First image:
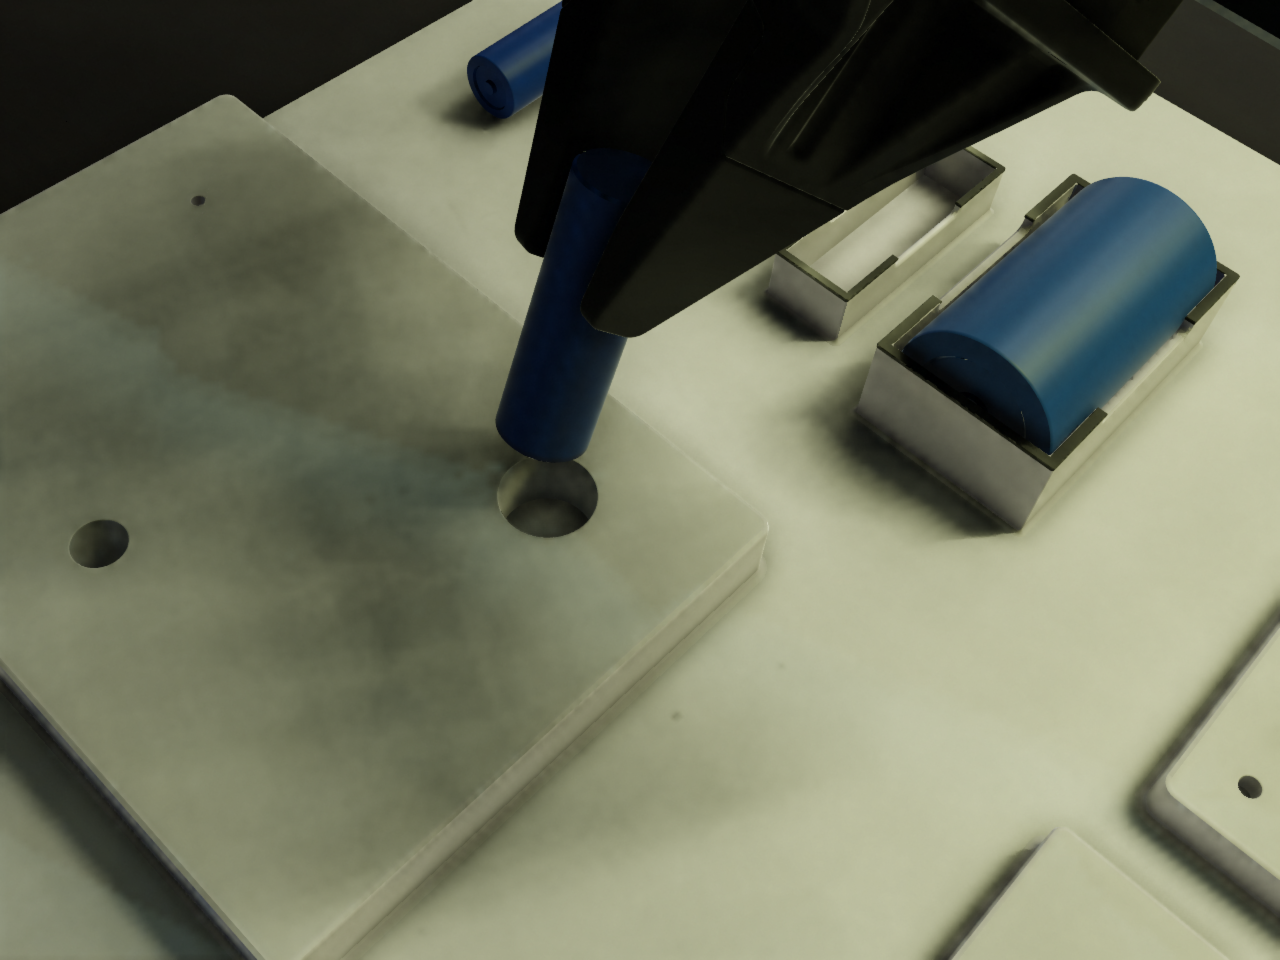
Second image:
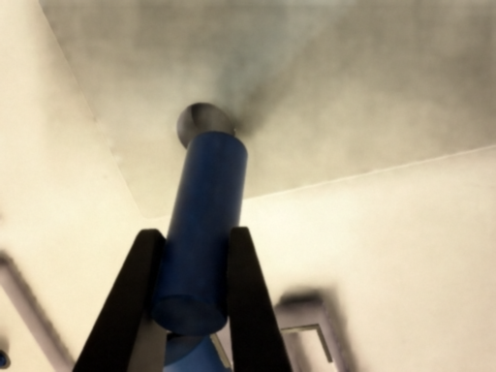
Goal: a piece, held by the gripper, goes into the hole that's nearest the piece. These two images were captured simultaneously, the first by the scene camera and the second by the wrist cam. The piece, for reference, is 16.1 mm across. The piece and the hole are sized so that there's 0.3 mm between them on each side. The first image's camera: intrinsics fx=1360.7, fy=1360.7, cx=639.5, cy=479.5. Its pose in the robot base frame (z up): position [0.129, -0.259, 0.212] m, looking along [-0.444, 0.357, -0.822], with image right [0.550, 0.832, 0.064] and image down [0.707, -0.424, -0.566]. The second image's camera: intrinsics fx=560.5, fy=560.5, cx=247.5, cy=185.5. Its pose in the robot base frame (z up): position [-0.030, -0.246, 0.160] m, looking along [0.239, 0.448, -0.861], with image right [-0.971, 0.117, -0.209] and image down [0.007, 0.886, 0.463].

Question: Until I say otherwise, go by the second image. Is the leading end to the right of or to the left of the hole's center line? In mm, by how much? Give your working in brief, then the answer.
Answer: Leading end at [217, 152], hole at [205, 131]
Gap along the axis ≈ 9.6 mm
Pushed straight in, it lands at [226, 138]
Its miss has a component of 20.9 px right
Scale that way ≈ 3.48 px/mm
Offset = 20.9 / 3.48 = 6.0 mm
=> 6.0 mm right
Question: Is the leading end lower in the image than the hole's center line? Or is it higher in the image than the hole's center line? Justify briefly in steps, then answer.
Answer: Leading end at [217, 152], hole at [205, 131]
Gap along the axis ≈ 9.6 mm
Pushed straight in, it lands at [226, 138]
Its miss has a component of 5.4 px toward the bottom of the picture
Scale that way ≈ 3.31 px/mm
Offset = 5.4 / 3.31 = 1.6 mm
=> lower
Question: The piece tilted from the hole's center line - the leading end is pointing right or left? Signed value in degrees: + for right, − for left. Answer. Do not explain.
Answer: -6
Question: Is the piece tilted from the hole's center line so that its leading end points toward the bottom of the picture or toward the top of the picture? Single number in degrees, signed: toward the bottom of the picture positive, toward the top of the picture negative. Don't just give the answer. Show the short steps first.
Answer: Leading end at [217, 152]
30 mm back along its center line: [201, 243]
If it were straight, that would be at [182, 209]
The difference has a component of 36.3 px toward the bottom of the picture
At about 3.8 px/mm, that's 36.3 / 3.8 = 9.6 mm
Its rear end leans asin(9.6 / 30) = 19° that way, so its leading end points toward the top of the picture
=> -19
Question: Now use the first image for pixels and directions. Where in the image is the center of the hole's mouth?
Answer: [547, 494]
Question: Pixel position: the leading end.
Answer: [542, 431]
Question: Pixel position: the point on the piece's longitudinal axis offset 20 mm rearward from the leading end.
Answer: [573, 336]
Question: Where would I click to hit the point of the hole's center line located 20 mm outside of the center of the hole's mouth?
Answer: [548, 423]
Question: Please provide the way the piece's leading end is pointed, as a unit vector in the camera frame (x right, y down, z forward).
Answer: [-0.29, 0.73, 0.62]
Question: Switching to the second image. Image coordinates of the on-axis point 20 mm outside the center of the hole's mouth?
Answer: [183, 162]
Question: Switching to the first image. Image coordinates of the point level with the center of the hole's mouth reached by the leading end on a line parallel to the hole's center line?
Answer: [541, 465]
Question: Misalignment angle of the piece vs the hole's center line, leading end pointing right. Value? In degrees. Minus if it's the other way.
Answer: -14
